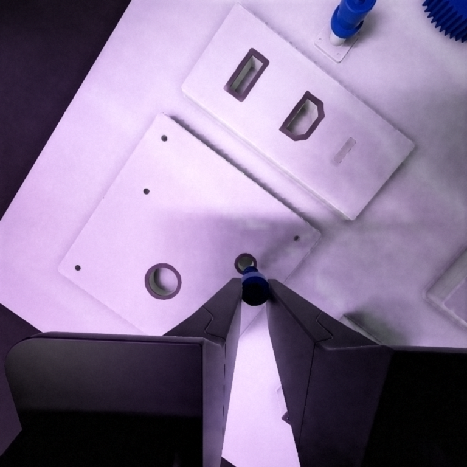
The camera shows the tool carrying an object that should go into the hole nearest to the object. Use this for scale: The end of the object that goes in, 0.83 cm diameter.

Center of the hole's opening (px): (245, 264)
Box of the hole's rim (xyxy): [237, 256, 253, 271]
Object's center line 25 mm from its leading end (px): (254, 288)
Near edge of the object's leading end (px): (250, 265)
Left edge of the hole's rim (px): (237, 264)
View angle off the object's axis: 16°
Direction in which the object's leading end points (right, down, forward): [0.01, -0.10, 1.00]

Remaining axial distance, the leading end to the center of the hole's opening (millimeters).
Unclear when looking along the axis: probably 1 to 15 mm. A look from the side would settle it.
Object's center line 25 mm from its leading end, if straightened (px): (252, 290)
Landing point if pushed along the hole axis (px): (250, 269)

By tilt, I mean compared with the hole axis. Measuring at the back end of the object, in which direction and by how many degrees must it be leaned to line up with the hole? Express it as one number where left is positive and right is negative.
+2°

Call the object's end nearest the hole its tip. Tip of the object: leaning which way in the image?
Left

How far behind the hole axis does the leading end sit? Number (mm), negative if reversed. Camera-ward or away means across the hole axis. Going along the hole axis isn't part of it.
3.2

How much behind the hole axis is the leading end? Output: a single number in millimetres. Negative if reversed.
3.2

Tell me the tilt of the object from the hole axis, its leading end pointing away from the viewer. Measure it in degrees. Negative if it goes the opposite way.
2

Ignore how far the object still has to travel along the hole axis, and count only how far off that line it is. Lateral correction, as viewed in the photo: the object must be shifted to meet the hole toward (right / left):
Left

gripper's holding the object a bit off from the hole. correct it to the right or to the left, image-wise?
to the left
